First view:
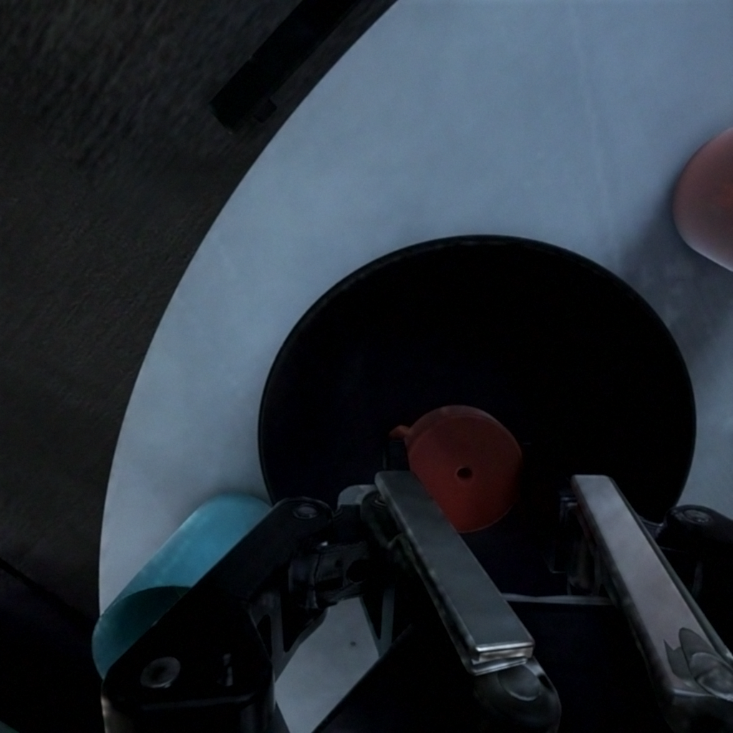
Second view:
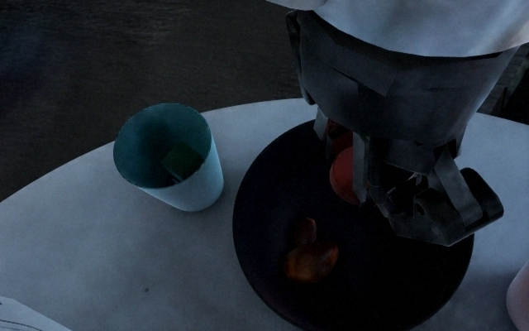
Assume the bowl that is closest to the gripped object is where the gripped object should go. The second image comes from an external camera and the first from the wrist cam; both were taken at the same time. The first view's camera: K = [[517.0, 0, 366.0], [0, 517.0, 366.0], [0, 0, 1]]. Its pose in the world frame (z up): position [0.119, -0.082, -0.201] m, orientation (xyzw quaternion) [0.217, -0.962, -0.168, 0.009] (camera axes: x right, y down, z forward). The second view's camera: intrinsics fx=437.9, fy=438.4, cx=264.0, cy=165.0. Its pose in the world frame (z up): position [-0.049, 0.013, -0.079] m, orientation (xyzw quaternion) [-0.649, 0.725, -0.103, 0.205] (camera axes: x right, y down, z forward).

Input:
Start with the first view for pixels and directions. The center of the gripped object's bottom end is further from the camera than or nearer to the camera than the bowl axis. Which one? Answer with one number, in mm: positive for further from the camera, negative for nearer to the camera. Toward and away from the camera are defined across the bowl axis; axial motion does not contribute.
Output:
-16.0

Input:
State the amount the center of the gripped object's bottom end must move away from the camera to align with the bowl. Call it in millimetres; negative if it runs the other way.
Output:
16.0
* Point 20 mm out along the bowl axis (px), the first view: x=475, y=481
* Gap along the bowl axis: 30.7 mm
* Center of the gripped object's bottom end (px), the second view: x=357, y=178
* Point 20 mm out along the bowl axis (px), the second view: x=347, y=205
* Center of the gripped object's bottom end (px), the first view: x=455, y=461
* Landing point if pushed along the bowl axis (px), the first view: x=446, y=421

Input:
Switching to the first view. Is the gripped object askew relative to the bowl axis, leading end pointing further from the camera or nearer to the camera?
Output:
Further

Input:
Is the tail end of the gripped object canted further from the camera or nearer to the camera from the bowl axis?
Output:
Nearer
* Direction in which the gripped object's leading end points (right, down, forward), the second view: [-0.05, 0.44, 0.90]

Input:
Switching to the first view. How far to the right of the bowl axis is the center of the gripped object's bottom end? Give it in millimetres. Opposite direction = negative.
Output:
-5.0

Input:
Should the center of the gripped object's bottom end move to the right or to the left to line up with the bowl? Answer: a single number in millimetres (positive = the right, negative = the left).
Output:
5.0
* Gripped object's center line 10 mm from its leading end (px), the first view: x=461, y=471
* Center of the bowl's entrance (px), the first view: x=468, y=454
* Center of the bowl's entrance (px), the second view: x=347, y=215
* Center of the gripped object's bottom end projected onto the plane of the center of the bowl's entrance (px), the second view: x=356, y=195

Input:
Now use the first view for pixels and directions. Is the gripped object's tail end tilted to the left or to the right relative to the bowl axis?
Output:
Right

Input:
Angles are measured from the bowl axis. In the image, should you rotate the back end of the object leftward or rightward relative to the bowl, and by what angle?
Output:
Leftward, 8°

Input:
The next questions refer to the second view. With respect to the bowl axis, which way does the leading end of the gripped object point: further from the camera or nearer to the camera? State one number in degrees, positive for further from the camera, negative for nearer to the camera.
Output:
-3

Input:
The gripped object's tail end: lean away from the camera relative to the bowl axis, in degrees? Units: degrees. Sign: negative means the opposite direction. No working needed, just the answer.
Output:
3
